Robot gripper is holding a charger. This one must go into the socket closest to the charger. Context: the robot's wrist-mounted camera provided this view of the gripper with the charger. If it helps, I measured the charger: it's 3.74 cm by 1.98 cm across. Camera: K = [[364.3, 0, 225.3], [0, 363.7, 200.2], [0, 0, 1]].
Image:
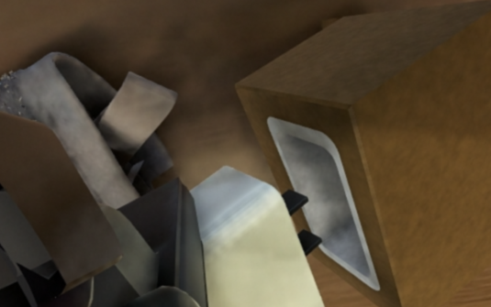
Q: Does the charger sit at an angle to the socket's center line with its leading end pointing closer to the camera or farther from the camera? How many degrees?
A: Farther, 6.3°

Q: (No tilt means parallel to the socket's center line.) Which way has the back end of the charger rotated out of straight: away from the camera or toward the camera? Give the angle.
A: Toward the camera, 6.3°

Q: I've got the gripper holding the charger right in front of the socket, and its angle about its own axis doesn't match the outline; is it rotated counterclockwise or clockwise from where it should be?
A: It's rotated 2.4° clockwise from where it should be.

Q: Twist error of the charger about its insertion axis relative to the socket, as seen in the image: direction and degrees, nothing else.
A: clockwise 2.4°

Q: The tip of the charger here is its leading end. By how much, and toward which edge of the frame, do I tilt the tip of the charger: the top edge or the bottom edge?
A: 4.0° toward the bottom edge

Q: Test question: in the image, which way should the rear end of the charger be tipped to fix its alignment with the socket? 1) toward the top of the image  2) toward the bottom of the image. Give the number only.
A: 1

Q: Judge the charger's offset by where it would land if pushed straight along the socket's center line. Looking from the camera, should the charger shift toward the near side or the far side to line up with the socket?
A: Far side

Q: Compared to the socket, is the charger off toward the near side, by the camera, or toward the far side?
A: Toward the near side, 2 mm.

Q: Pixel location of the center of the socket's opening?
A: x=323, y=206

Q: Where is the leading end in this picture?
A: x=306, y=215

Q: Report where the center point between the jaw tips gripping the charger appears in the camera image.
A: x=189, y=282

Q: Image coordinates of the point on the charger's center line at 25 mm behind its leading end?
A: x=222, y=286

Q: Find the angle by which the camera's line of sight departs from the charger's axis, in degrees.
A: 65.4°

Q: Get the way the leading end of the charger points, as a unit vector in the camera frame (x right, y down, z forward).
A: [0.76, -0.58, 0.28]

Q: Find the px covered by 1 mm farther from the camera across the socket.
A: 1.6

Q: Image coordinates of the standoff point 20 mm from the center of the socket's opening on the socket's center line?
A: x=256, y=256

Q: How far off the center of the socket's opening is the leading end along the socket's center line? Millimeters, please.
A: 6 mm

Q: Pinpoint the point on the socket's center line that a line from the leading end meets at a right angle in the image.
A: x=305, y=219

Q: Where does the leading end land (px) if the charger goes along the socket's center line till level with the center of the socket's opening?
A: x=325, y=202

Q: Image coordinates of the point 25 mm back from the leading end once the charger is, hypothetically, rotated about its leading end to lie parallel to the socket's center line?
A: x=216, y=280
